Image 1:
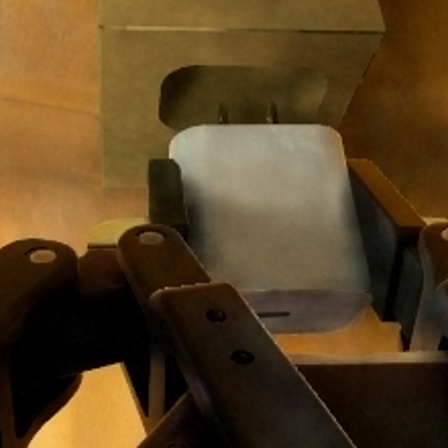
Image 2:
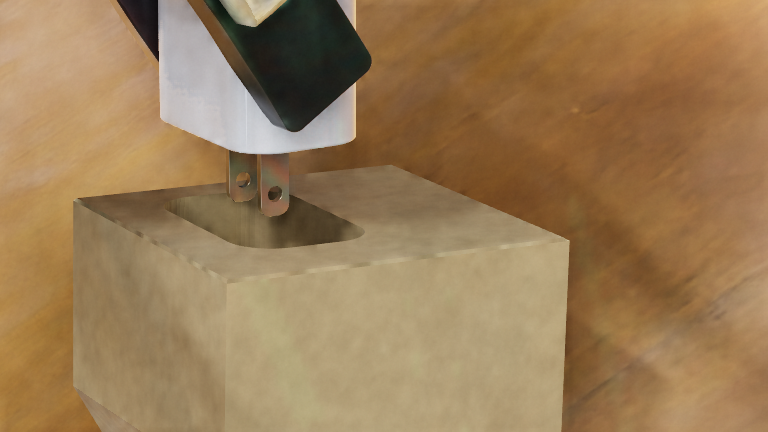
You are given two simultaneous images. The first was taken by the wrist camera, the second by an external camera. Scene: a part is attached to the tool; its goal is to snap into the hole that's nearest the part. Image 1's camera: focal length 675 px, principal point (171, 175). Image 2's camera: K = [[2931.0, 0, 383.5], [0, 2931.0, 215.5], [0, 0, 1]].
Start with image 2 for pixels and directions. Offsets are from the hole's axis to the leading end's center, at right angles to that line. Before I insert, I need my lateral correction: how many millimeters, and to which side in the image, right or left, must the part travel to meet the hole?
1 mm, right
